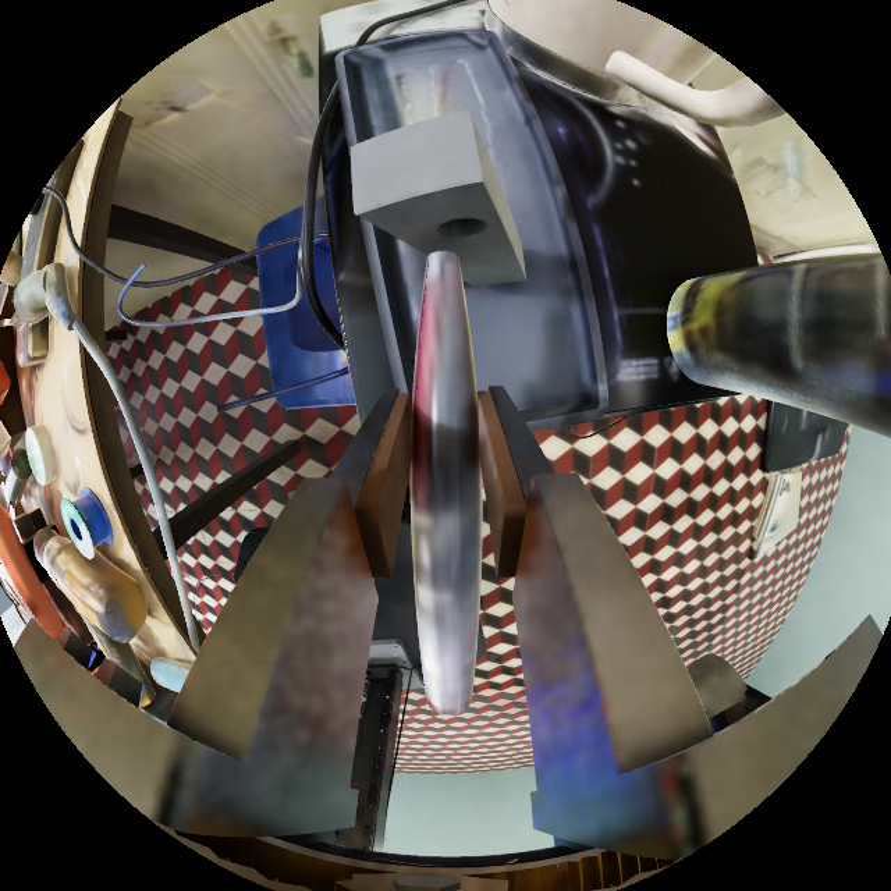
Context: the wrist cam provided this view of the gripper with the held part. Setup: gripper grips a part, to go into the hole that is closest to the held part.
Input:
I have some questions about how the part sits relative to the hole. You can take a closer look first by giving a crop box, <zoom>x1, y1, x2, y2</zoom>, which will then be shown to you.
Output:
<zoom>340, 160, 580, 400</zoom>
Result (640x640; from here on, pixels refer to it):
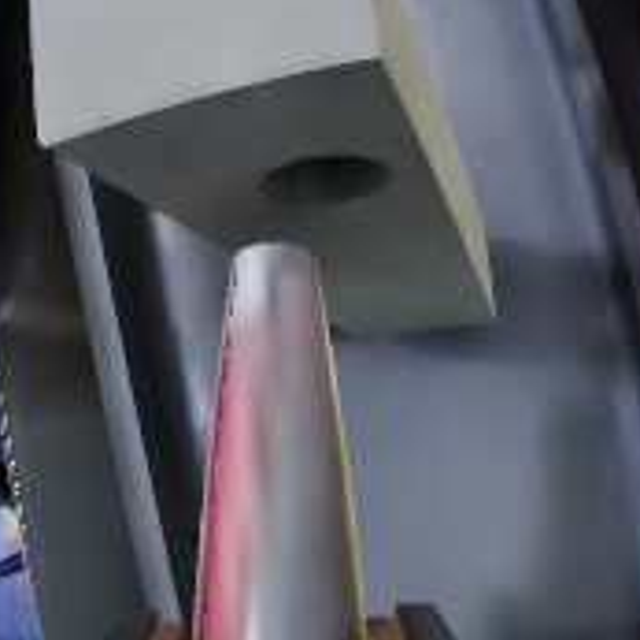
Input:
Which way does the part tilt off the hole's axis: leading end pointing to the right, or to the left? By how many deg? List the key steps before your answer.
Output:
Leading end at [274, 258]
30 mm back along its center line: [278, 566]
If it were straight, that would be at [309, 564]
The difference has a component of 29.4 px to the left
At about 10.67 px/mm, that's 29.4 / 10.67 = 2.8 mm
Its tail end leans asin(2.8 / 30) = 5° that way, so its leading end points to the right
Final answer: 5° right
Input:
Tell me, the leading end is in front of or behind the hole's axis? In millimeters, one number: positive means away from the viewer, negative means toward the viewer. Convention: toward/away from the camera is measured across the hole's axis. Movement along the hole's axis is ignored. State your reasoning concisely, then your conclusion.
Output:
Leading end at [274, 258], hole at [324, 181]
Gap along the axis ≈ 4.9 mm
Pushed straight in, it lands at [268, 212]
Its miss has a component of 24.6 px away from the viewer
Scale that way ≈ 3.6 px/mm
Offset = 24.6 / 3.6 = 6.8 mm
Final answer: 6.8
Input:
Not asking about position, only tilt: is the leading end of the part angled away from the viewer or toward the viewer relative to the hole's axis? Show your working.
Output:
If it were straight, the part would be seen about 73° from end-on
It's seen about 68° from end-on
Its tail end leans 73 - 68 = 5° toward the viewer, so its leading end points away from the viewer
Final answer: Away
